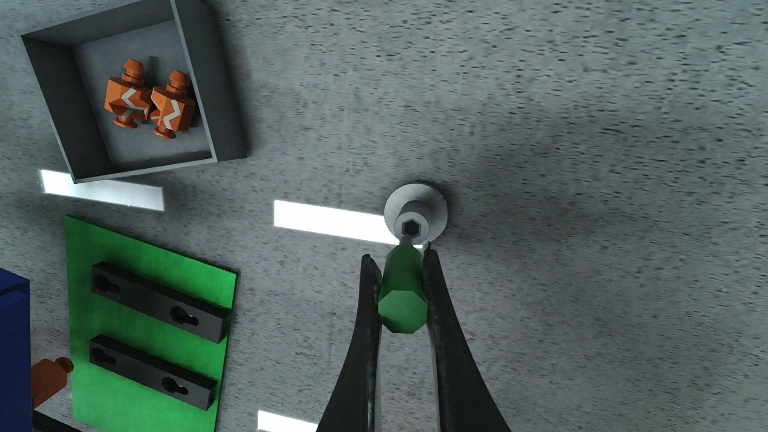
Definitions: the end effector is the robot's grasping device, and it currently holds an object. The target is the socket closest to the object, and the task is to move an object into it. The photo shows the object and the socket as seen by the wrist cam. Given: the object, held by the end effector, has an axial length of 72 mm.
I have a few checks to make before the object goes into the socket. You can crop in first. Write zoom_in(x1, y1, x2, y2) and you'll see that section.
zoom_in(360, 170, 460, 270)
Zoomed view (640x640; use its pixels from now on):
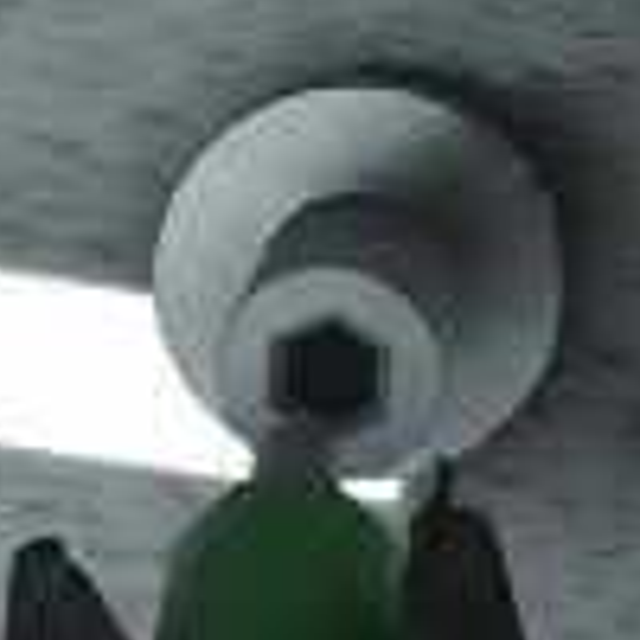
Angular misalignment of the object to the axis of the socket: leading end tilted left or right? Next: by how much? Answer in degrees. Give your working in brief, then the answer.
Leading end at (294, 434)
30 mm back along its center line: (288, 576)
If it were straight, that would be at (251, 570)
The difference has a component of 36.6 px right
At about 14.25 px/mm, that's 36.6 / 14.25 = 2.6 mm
Its tail end leans asin(2.6 / 30) = 5° that way, so its leading end points left
Final answer: left, 5°
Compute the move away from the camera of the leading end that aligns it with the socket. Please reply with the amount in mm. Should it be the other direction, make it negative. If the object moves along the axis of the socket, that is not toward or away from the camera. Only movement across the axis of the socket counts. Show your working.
Leading end at (294, 434), socket at (329, 377)
Gap along the axis ≈ 22.5 mm
Pushed straight in, it lands at (318, 358)
Its miss has a component of 14.5 px toward the camera
Scale that way ≈ 9.96 px/mm
Offset = 14.5 / 9.96 = 1.5 mm
Final answer: +1.5
